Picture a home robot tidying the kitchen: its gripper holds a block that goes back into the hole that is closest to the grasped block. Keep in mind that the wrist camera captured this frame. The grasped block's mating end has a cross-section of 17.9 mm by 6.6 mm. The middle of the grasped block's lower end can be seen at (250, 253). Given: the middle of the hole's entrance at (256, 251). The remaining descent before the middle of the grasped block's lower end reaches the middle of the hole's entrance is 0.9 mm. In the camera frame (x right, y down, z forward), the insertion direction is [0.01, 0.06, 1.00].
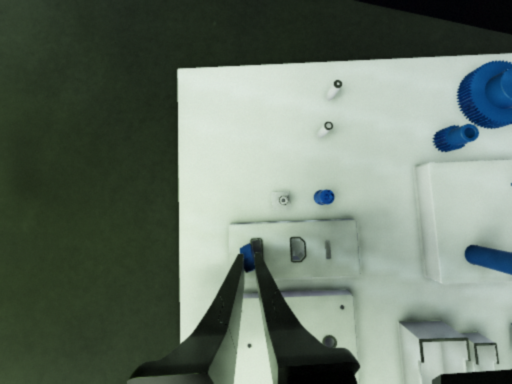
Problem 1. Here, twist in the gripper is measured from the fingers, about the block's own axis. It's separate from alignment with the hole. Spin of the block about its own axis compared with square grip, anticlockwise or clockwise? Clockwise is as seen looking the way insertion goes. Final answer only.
Anticlockwise
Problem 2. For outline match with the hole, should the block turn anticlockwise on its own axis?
No
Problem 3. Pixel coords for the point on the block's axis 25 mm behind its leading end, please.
(248, 264)
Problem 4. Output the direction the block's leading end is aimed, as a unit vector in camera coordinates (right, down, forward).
[0.01, 0.07, 1.00]
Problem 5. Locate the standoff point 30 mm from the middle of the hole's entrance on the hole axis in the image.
(256, 263)
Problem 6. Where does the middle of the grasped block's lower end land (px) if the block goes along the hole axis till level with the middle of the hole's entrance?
(250, 253)
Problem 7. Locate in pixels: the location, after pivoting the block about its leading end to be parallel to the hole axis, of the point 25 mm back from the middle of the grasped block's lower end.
(248, 264)
